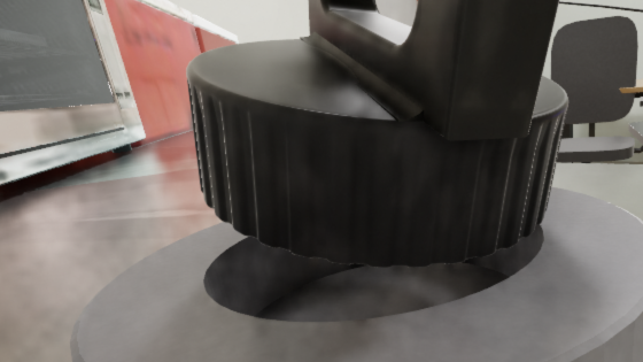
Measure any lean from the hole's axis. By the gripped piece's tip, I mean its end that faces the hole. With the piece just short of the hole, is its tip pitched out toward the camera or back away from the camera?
Back away from the camera

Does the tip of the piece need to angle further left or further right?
Further right

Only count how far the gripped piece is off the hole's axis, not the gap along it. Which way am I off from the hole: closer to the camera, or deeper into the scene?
Deeper into the scene.

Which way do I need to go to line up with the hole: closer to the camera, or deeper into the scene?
Closer to the camera.

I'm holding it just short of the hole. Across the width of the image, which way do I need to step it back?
To the left.
